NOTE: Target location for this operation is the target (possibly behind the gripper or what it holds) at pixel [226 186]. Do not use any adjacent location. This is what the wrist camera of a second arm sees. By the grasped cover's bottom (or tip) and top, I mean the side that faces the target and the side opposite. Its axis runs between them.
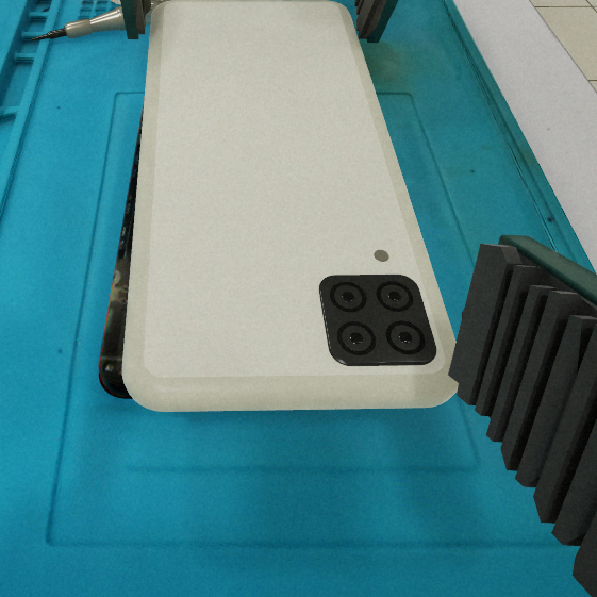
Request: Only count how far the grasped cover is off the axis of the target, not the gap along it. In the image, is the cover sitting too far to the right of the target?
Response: Yes

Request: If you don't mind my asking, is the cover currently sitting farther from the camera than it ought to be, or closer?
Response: closer

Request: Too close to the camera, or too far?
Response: Too close.

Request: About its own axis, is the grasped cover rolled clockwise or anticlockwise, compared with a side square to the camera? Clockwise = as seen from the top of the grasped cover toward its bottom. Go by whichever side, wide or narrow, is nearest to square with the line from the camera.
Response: Anticlockwise

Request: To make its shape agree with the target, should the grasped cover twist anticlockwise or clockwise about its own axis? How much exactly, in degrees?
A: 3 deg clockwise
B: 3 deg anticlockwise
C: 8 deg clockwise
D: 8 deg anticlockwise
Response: A

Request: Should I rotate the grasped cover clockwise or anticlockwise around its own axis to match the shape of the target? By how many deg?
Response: 3 deg clockwise
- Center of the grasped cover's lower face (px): (265, 156)
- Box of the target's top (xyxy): [93, 57, 350, 394]
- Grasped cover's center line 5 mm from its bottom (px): (266, 144)
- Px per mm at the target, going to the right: 2.6
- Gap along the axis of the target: 29.4 mm
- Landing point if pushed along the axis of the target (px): (257, 218)
